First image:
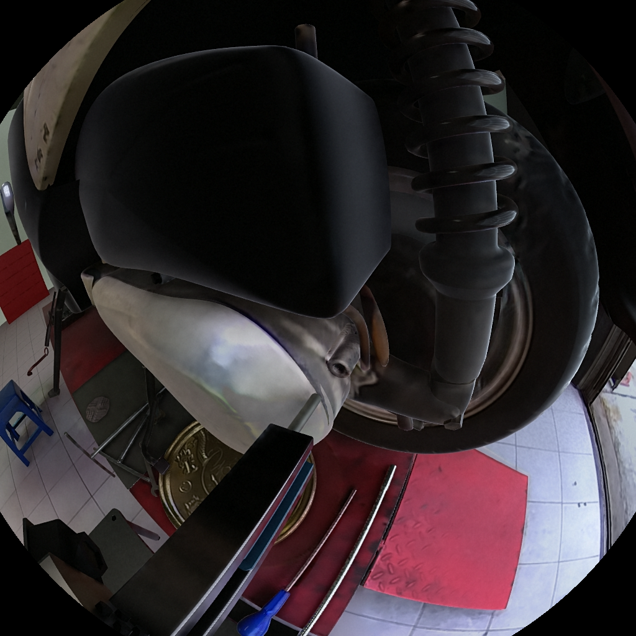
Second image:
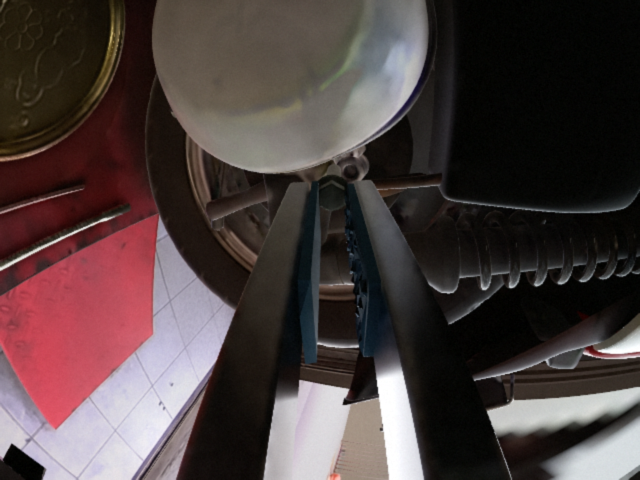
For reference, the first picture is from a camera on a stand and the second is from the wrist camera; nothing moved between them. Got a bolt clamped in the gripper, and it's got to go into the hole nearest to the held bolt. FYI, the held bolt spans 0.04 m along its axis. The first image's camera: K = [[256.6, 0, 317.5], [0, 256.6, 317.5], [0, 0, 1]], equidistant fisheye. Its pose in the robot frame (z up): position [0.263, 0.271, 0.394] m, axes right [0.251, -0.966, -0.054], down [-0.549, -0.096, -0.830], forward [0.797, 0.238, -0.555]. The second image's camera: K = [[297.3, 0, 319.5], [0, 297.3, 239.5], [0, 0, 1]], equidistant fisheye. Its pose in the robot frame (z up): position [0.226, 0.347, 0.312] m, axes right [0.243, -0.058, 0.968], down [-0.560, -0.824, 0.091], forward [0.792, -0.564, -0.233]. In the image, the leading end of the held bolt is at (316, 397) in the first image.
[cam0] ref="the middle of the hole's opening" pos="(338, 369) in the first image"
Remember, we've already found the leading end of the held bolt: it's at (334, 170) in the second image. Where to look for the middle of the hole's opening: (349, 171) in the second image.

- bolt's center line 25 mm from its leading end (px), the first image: (294, 428)
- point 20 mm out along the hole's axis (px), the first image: (322, 393)
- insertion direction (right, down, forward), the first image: [0.46, -0.51, 0.72]
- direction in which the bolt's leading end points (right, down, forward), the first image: [0.40, -0.37, 0.84]
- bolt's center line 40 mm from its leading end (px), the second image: (331, 197)
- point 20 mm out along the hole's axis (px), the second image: (342, 177)
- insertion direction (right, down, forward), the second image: [0.25, -0.36, 0.90]
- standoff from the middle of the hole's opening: 21 mm
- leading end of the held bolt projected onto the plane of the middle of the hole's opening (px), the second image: (342, 164)
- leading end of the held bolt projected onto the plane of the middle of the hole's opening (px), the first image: (333, 371)

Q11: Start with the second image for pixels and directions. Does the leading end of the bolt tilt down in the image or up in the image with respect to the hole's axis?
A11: up

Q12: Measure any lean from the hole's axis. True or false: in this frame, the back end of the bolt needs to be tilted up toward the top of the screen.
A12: True

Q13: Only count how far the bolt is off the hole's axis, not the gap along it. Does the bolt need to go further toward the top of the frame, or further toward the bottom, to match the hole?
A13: Further toward the bottom

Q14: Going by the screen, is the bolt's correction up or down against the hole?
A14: The correction is down on the screen.

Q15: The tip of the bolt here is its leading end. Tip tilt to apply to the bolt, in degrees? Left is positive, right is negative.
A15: -11°

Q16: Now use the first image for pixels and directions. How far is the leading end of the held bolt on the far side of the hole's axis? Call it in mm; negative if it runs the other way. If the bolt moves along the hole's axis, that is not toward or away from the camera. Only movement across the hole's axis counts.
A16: +4

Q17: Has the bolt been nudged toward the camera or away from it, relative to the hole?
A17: Away from it
